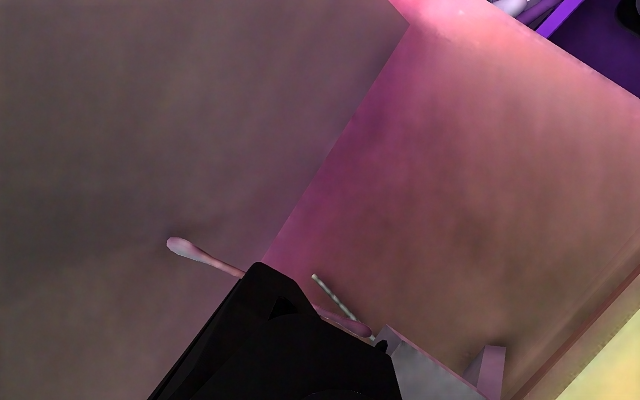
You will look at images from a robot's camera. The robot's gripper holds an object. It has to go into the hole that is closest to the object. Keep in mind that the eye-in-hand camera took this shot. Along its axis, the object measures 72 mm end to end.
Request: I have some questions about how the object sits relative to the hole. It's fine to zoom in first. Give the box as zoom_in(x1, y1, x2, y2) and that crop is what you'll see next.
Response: zoom_in(280, 270, 390, 380)
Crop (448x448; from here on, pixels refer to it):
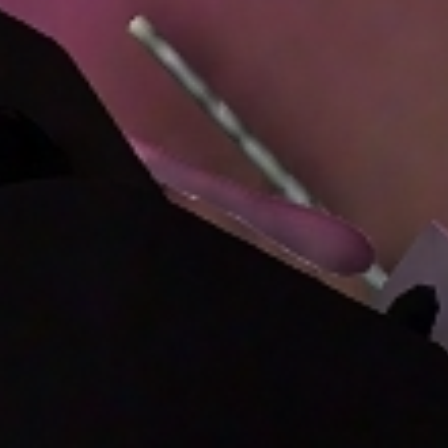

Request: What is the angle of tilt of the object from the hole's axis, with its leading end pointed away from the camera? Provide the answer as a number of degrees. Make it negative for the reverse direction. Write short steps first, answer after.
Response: If it were straight, the object would be seen about 62° from end-on
It's seen about 51° from end-on
Its back end leans 62 - 51 = 11° nearer to the camera, so its leading end points further from the camera
So: 11

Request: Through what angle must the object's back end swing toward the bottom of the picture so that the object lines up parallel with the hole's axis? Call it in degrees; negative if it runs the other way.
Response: -8

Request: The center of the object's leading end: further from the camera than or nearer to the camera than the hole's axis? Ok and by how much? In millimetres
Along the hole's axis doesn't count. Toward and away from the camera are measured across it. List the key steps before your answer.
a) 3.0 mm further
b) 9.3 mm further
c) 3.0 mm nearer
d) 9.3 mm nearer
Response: Leading end at (369, 262), hole at (403, 329)
Gap along the axis ≈ 0.4 mm
Pushed straight in, it lands at (373, 265)
Its miss has a component of 59.9 px further from the camera
Scale that way ≈ 6.47 px/mm
Offset = 59.9 / 6.47 = 9.3 mm
So: b

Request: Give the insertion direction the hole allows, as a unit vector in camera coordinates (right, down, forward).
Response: [0.76, 0.58, 0.28]

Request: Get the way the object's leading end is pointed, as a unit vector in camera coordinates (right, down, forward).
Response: [0.76, 0.44, 0.48]
